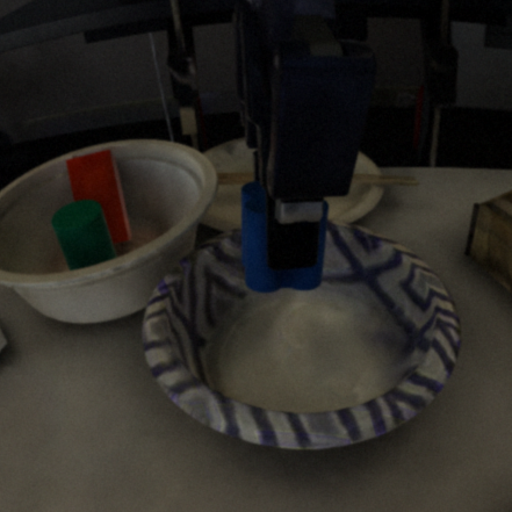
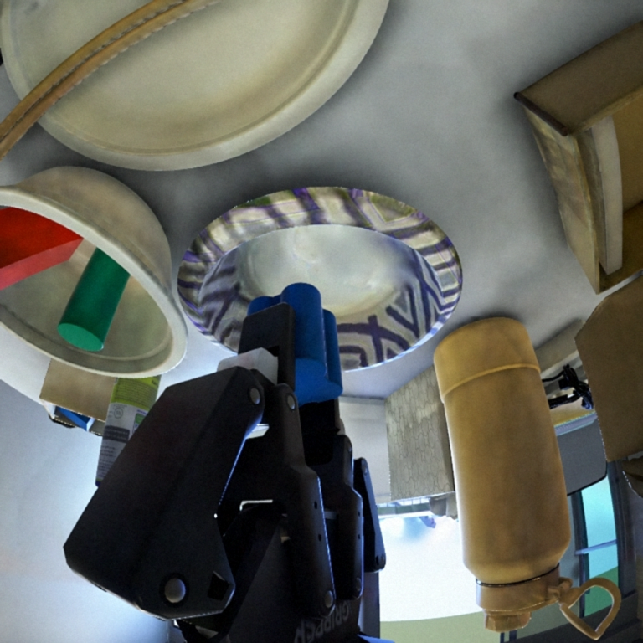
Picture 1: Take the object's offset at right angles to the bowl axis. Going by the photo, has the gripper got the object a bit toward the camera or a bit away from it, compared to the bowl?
A bit away from the camera, 15.7 mm.

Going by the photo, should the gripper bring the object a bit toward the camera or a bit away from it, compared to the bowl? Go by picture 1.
A bit toward the camera, 15.7 mm.

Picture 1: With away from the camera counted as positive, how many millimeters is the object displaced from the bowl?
15.7 mm

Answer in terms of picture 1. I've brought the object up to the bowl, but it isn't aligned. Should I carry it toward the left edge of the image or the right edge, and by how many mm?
The right edge, 9.5 mm

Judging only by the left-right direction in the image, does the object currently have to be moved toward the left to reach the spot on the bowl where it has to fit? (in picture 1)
No

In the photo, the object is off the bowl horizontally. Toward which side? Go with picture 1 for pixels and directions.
The left side

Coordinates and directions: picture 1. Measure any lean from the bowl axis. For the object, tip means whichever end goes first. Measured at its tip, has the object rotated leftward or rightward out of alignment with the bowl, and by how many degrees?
Leftward, 4°

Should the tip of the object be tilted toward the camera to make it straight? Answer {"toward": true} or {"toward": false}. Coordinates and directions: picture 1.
{"toward": false}
